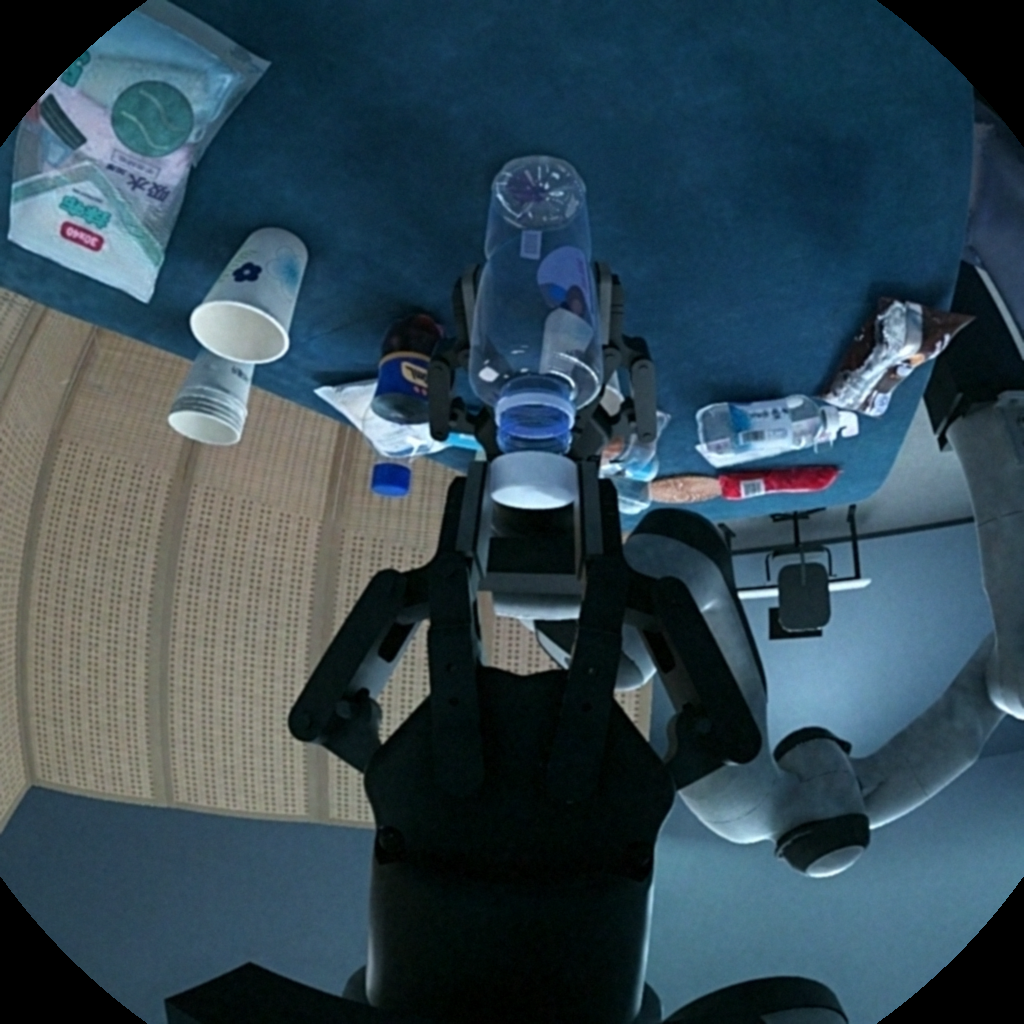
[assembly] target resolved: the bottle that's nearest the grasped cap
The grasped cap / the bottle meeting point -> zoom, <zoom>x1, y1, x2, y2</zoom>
<zoom>490, 420, 630, 560</zoom>
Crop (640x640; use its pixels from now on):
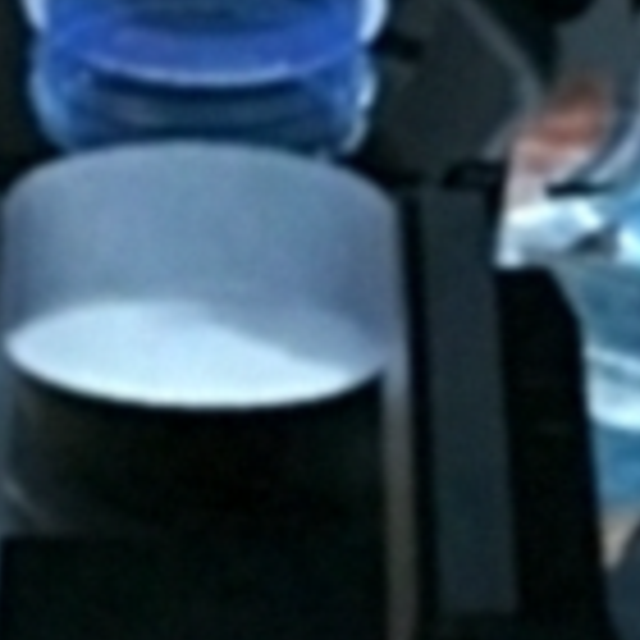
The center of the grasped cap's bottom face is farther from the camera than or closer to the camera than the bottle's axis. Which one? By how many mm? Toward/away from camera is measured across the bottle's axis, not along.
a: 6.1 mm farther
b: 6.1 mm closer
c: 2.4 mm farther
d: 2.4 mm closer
b
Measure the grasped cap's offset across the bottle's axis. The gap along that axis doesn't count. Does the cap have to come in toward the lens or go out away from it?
out
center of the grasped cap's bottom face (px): x=200, y=215
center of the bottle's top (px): x=200, y=125
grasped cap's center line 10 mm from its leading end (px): x=196, y=334
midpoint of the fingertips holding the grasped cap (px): x=196, y=319
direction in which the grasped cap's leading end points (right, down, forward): [0.05, -0.97, 0.24]
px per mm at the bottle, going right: 11.7
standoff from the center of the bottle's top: 10.6 mm
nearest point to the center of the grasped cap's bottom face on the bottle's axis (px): x=197, y=241
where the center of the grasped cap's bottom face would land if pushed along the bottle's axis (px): x=204, y=95
